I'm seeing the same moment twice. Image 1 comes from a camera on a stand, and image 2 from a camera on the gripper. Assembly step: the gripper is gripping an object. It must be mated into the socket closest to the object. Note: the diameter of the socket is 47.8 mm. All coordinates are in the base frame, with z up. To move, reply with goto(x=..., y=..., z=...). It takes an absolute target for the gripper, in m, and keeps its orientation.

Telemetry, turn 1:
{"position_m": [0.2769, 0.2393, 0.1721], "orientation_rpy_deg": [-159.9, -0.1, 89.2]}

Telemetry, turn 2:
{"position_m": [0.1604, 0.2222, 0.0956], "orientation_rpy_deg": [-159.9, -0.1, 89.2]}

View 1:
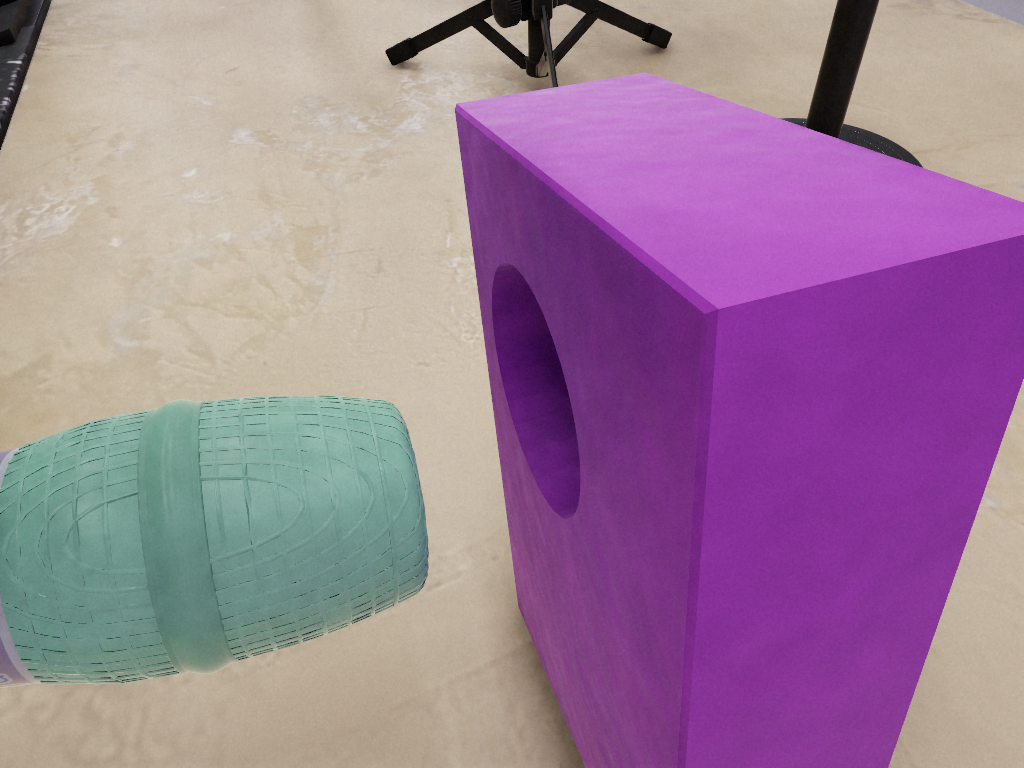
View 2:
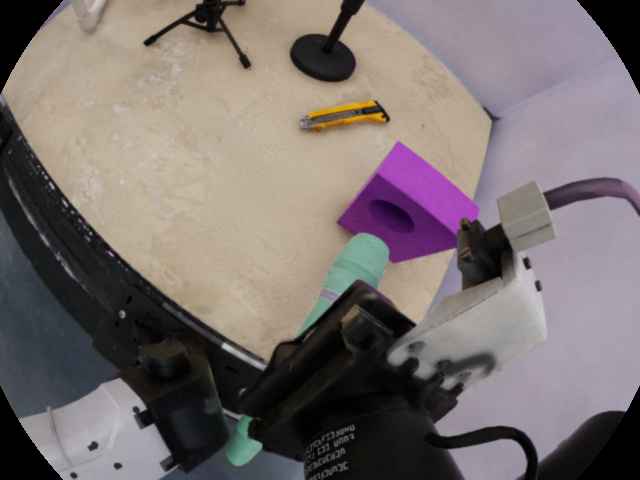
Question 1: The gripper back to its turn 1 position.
goto(x=0.2769, y=0.2393, z=0.1721)
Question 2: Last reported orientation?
[-159.9, -0.1, 89.2]
